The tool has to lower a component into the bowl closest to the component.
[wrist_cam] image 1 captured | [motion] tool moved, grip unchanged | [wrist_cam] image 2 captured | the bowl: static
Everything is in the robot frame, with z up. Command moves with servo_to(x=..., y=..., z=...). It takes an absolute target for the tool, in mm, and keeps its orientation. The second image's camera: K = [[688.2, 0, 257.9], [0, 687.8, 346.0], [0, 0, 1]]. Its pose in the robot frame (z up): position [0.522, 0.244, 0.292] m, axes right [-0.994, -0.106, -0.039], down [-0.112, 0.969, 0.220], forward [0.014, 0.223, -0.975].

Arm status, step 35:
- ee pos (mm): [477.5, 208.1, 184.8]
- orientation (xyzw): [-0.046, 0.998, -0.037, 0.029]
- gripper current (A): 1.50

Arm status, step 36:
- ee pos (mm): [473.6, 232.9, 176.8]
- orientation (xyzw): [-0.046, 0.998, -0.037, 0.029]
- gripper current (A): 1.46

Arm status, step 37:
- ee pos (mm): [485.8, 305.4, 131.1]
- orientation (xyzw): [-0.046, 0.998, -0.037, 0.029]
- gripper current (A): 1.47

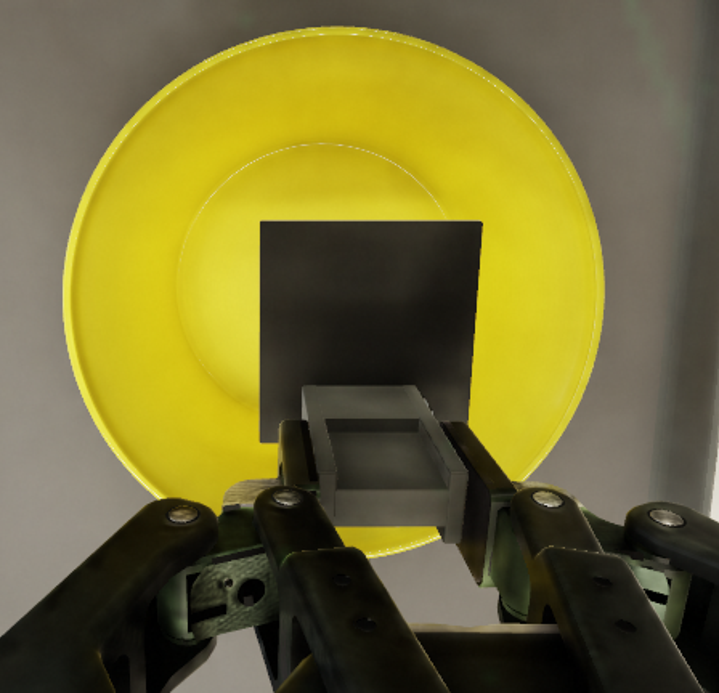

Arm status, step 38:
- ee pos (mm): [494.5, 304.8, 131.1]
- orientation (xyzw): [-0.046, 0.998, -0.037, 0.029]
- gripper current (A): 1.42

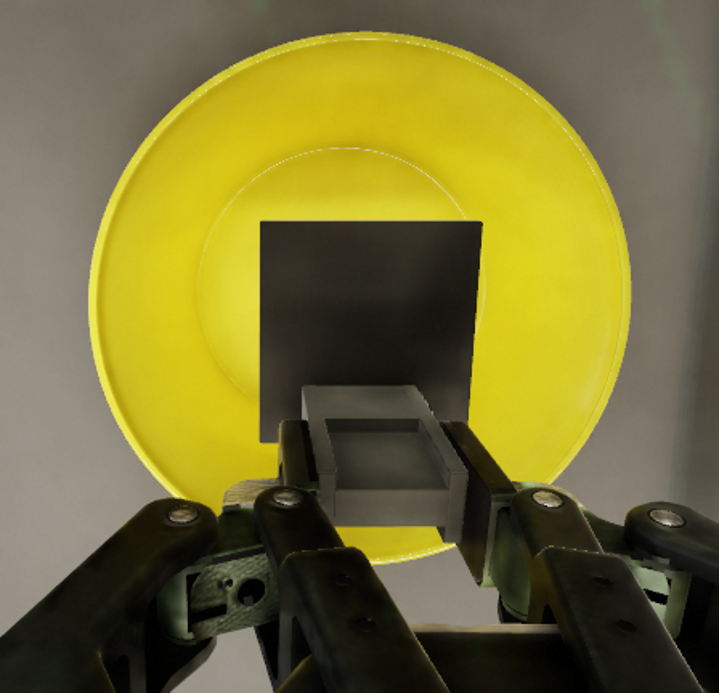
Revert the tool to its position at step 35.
servo_to(x=477.5, y=208.1, z=184.8)
